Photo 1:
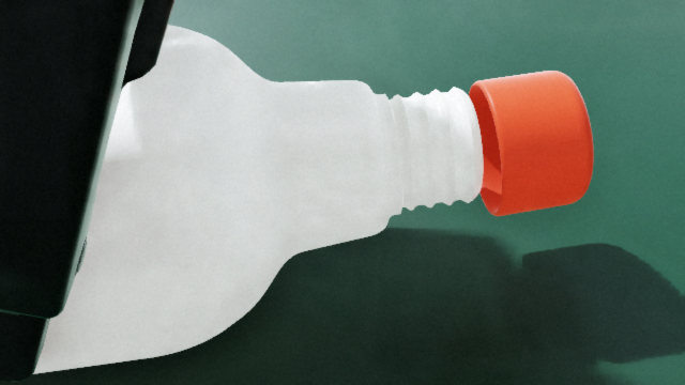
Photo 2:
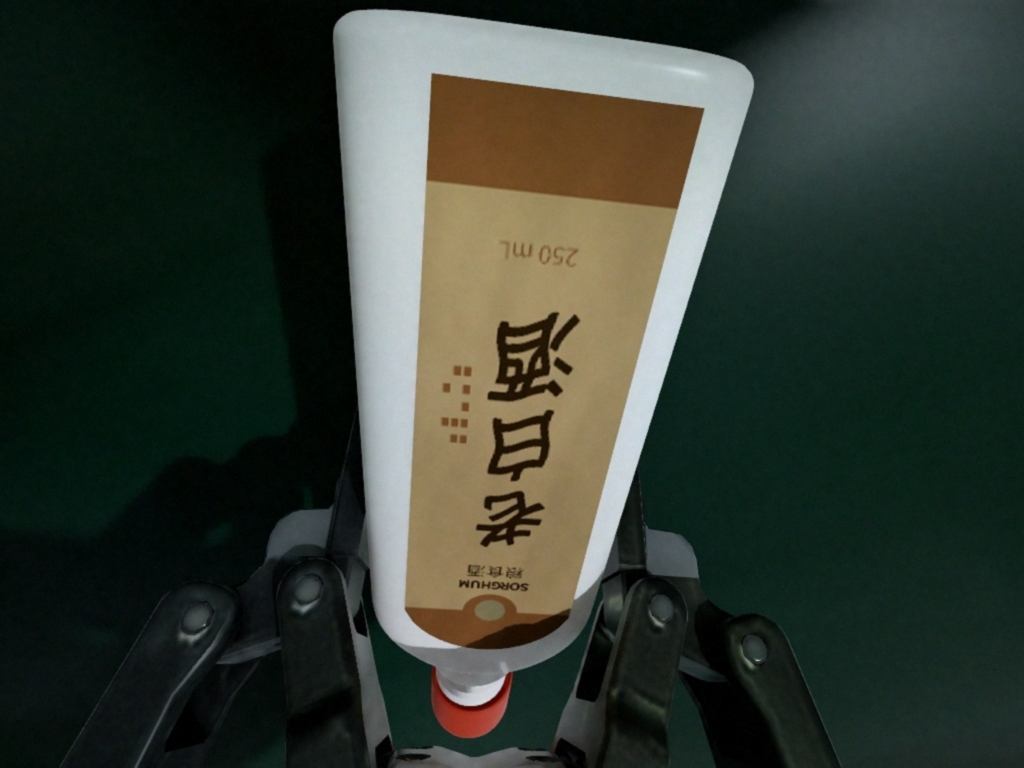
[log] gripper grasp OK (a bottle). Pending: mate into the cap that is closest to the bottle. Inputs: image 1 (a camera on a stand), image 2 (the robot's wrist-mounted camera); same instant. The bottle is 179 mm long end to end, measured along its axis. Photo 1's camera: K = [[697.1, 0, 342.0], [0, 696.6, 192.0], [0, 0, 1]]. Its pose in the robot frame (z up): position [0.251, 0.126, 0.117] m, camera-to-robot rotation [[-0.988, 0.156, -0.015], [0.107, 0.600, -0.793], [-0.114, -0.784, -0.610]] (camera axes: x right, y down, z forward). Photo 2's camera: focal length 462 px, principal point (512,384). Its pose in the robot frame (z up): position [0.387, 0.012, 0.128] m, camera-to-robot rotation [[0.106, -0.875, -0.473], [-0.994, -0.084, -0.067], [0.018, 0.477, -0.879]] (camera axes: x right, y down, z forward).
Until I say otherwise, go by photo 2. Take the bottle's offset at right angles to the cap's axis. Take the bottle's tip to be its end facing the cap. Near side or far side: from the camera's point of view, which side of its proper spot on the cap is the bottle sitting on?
Near side
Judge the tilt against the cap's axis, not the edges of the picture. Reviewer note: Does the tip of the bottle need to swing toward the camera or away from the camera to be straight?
The tip needs to swing 2° toward the camera.
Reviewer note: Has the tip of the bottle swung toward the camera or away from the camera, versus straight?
The tip has swung 2° away from the camera.
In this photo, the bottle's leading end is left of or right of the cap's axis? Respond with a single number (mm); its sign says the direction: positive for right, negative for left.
-1
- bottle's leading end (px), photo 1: (469,144)
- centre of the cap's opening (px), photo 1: (483,149)
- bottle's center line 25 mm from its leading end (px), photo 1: (351,159)
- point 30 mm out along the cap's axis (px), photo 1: (344,171)
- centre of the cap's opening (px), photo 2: (472,669)
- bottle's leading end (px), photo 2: (471,670)
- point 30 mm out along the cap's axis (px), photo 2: (478,616)
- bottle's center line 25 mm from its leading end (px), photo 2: (475,628)
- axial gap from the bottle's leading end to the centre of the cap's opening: 3 mm
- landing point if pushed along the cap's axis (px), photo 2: (470,675)
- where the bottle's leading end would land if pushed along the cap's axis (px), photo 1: (484,141)
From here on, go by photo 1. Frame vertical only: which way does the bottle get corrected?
Toward the bottom
